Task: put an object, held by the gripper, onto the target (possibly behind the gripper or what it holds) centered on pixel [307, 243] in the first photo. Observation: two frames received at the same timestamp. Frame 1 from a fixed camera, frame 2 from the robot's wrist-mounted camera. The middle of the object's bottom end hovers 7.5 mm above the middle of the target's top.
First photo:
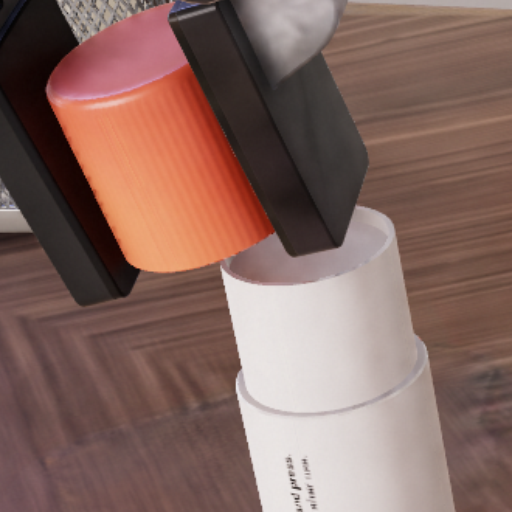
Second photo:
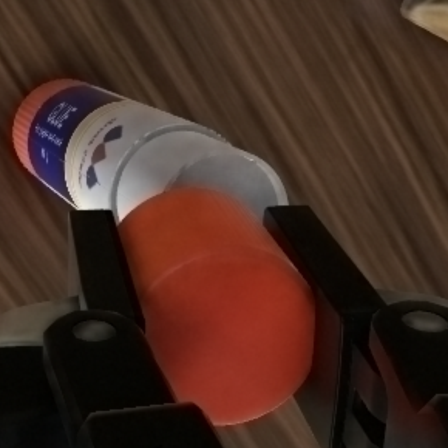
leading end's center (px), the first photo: [219, 213]
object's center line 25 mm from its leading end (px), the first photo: [142, 49]
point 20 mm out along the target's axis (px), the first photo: [280, 107]
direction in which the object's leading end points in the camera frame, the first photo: [0.31, 0.82, 0.48]
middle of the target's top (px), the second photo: [222, 220]
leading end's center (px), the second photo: [186, 268]
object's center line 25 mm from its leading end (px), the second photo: [225, 339]
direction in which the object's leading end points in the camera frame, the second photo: [-0.05, -0.28, 0.96]
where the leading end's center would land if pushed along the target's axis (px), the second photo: [169, 255]
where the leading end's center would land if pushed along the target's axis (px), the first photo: [230, 264]
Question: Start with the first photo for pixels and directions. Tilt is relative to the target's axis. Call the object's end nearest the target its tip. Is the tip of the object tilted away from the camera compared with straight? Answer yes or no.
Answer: yes
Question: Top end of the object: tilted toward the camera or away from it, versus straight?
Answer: Toward
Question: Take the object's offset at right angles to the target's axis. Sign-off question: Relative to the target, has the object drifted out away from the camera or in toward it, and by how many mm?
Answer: In toward the camera, 1 mm
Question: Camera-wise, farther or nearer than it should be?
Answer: Nearer
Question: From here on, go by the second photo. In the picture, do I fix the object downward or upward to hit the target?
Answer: Fix it upward in the picture.
